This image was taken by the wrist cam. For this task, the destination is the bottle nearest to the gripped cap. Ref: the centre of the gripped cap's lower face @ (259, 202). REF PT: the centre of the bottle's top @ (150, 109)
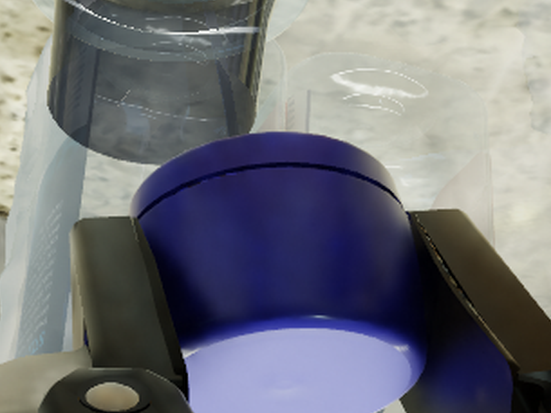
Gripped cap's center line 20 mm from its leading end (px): (282, 368)
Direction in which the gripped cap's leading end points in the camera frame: [0.00, -0.81, 0.58]
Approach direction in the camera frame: [0.15, -0.83, 0.54]
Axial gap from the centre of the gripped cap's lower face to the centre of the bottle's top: 4.9 mm
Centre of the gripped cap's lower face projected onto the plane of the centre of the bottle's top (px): (261, 164)
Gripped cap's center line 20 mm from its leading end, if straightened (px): (250, 370)
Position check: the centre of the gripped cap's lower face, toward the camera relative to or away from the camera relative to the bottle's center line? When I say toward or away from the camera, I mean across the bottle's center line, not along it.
Away
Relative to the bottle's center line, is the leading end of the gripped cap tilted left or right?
Left
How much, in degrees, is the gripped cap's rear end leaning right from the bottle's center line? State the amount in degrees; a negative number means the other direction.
9
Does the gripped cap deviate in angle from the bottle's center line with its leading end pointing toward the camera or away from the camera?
Away
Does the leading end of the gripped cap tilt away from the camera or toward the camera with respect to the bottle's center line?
Away
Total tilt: 9°
